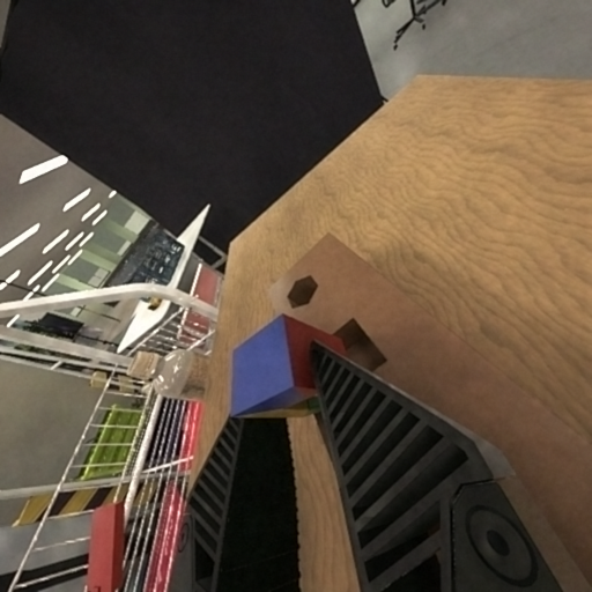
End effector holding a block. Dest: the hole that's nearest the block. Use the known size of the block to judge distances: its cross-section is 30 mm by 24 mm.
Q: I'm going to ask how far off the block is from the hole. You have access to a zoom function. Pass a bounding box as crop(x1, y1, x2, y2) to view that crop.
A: crop(200, 250, 420, 470)
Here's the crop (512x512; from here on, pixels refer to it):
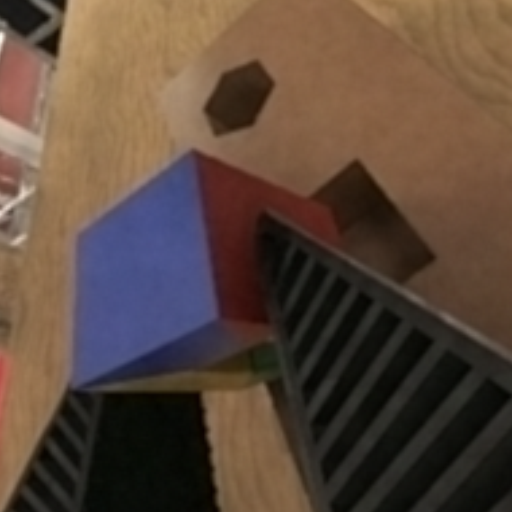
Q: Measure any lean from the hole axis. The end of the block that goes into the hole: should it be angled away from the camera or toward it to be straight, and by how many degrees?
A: Away from the camera, 3°
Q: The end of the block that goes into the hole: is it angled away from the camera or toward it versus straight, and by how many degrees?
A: Toward the camera, 3°
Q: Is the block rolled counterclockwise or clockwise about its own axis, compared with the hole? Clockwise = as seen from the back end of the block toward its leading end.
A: Clockwise
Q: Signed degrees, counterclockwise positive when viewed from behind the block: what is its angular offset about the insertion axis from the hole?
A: -14
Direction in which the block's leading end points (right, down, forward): [0.69, 0.38, 0.62]
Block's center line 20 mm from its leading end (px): (211, 283)
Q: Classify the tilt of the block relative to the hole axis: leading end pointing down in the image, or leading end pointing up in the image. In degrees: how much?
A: Up, 6°
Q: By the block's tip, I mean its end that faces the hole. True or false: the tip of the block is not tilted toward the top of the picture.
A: False
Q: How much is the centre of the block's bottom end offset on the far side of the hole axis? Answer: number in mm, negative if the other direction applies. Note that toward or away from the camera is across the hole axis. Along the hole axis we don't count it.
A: 2.0
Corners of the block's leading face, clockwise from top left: (220, 267), (329, 207), (376, 341), (240, 391)
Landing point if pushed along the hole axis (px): (298, 303)
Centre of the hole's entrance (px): (328, 251)
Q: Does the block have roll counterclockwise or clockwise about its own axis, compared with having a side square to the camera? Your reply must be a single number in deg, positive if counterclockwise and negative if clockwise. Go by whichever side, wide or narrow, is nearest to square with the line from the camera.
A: 28
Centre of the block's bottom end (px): (285, 298)
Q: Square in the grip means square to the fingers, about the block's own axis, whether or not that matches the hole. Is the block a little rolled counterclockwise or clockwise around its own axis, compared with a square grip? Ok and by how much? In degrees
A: Clockwise, 1°
